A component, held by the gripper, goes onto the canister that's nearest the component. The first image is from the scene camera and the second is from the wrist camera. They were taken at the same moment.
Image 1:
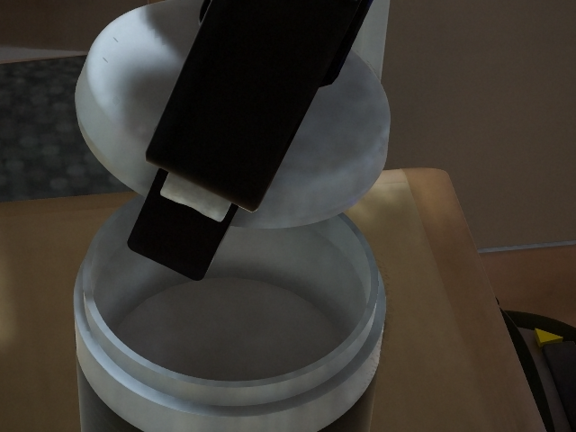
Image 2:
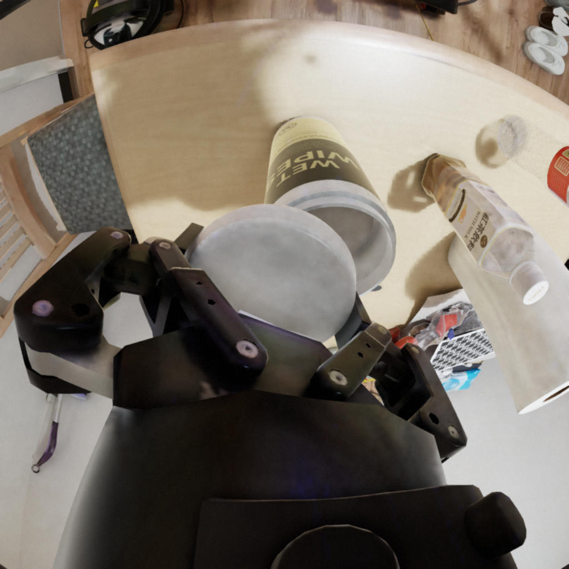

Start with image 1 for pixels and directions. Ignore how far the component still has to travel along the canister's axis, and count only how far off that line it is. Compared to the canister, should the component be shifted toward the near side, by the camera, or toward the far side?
Toward the near side, 34.3 mm.
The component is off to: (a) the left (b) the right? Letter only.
a
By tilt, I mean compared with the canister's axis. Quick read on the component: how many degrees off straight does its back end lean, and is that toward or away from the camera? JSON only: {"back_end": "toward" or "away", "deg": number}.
{"back_end": "away", "deg": 4}
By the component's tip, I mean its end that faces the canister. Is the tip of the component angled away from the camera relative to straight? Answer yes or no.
no
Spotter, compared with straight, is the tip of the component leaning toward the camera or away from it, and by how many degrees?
Toward the camera, 4°
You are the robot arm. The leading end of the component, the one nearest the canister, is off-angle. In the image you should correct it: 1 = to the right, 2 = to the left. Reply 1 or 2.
1
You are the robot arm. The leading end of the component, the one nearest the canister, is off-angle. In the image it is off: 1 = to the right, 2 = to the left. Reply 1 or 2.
2
